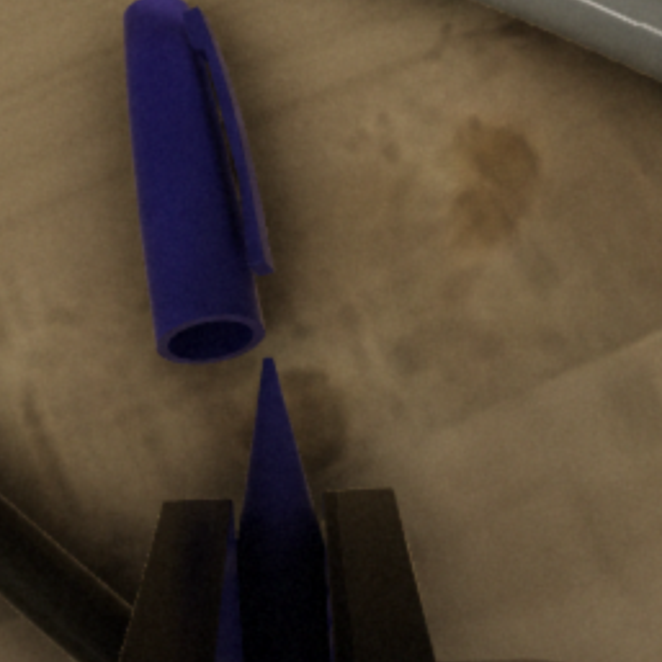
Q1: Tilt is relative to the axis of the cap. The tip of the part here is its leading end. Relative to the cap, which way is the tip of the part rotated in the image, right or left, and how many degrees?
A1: Right, 7 degrees

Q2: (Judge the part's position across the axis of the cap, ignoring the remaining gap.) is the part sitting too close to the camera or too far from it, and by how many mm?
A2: too close to the camera, 3 mm

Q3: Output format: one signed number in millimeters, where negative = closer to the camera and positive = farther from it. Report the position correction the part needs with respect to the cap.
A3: 3

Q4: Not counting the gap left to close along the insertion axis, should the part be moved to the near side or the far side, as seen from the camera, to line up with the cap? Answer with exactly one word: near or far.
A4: far

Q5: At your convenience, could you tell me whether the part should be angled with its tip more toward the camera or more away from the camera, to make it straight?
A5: Away

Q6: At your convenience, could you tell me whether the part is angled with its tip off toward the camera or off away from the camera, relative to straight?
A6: Toward

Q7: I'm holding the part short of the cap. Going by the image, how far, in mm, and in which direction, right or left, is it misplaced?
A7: 6 mm, right
